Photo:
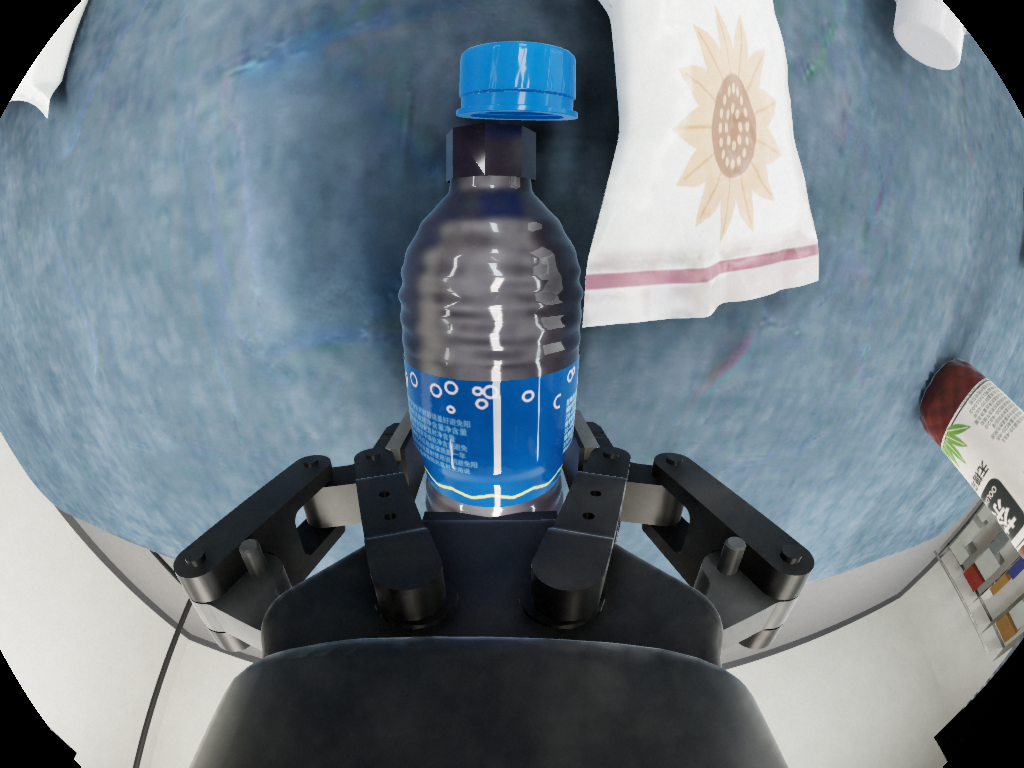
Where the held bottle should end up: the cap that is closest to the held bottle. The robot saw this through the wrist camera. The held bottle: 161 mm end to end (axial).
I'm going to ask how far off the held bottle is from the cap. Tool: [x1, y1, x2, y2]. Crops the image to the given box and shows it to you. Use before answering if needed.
[310, 70, 680, 440]
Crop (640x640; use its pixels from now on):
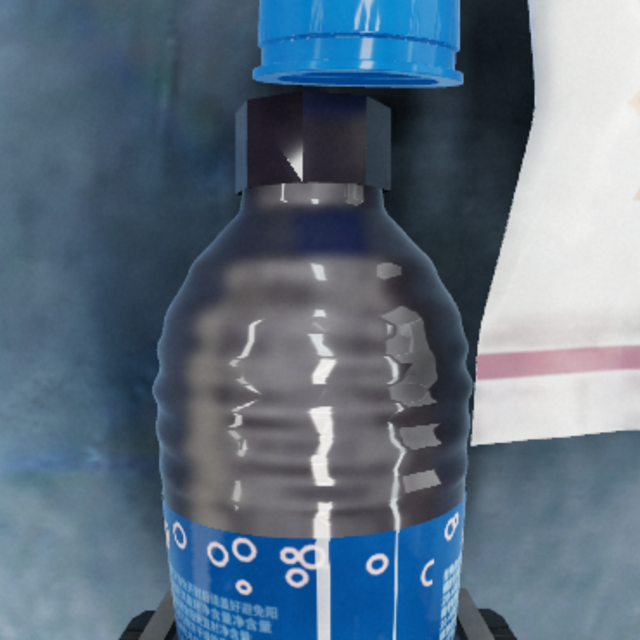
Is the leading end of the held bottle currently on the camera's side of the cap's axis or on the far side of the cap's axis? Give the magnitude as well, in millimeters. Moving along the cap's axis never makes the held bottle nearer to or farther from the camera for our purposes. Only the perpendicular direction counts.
Can't tell exactly from this view: probably between 2.0 mm to the far side and 16.0 mm to the far side. A closer look or another angle would help.
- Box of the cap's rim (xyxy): [278, 71, 438, 85]
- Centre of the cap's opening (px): (358, 79)
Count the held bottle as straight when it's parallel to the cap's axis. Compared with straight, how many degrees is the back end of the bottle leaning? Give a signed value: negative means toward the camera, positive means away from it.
-11°
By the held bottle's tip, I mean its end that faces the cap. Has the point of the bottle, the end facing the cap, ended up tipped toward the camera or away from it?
Away from it
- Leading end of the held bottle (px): (312, 109)
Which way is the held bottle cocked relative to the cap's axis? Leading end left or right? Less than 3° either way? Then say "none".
none
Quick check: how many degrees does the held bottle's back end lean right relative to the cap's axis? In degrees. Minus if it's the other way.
1
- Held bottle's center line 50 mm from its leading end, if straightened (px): (311, 377)
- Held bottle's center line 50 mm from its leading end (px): (313, 391)
